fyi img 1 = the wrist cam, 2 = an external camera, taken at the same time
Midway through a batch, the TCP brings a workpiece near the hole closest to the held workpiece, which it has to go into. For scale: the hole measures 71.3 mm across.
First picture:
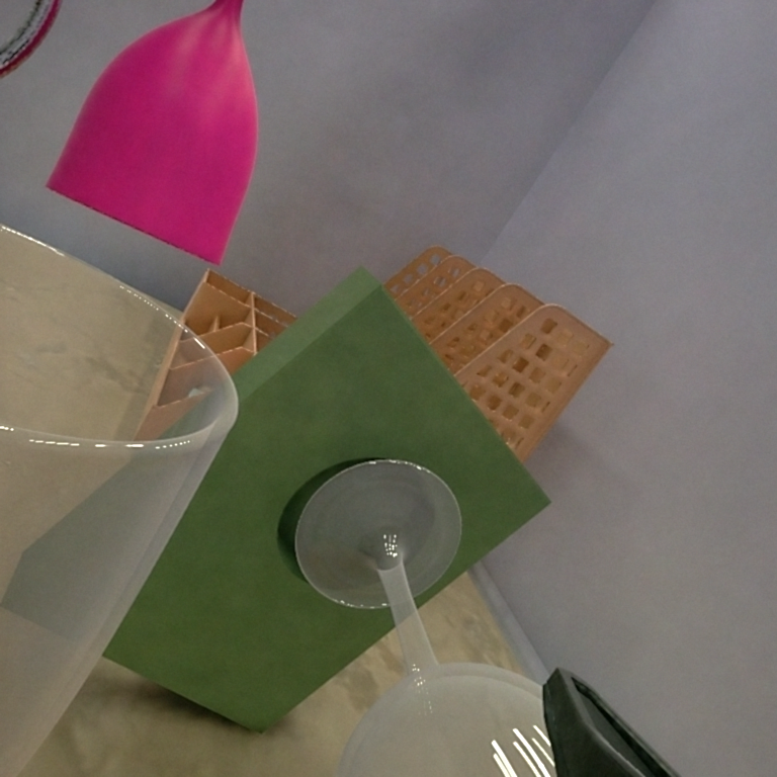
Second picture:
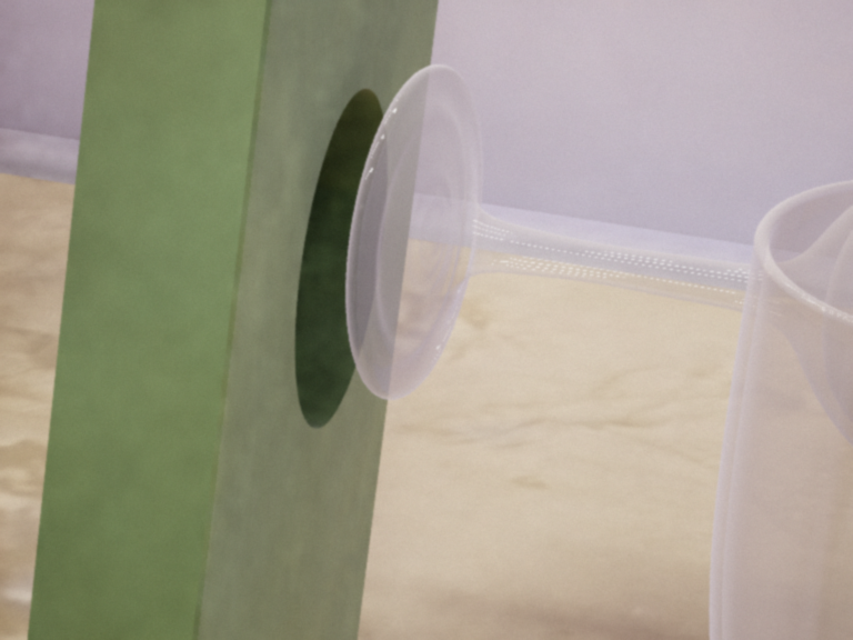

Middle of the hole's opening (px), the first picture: (359, 527)
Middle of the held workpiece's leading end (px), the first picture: (379, 535)
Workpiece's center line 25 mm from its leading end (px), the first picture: (391, 572)
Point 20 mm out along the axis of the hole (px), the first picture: (370, 558)
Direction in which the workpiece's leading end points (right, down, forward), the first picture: [-0.19, -0.31, 0.93]
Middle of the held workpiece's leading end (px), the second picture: (411, 231)
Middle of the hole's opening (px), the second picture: (343, 259)
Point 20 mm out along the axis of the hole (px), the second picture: (437, 273)
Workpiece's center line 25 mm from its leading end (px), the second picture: (525, 251)
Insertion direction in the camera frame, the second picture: [-0.97, -0.15, 0.19]
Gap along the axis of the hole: 13.6 mm
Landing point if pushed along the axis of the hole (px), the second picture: (347, 222)
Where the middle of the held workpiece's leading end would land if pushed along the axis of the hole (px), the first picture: (371, 515)

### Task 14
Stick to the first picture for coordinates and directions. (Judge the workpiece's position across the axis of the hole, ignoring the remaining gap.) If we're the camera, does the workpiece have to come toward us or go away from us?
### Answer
away from us

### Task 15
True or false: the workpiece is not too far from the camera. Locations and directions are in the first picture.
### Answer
True

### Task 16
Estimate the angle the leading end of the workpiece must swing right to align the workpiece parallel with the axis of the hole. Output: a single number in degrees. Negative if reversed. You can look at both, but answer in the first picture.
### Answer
-3

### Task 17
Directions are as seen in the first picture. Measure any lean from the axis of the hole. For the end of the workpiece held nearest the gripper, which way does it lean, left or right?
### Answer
left

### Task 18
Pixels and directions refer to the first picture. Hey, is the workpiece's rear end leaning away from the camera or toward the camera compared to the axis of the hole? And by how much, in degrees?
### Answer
8 degrees toward

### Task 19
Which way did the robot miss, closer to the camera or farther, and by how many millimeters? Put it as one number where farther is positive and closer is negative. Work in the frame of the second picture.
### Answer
-1.8 mm

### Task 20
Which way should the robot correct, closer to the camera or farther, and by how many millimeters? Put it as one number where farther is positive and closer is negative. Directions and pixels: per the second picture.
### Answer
+1.8 mm
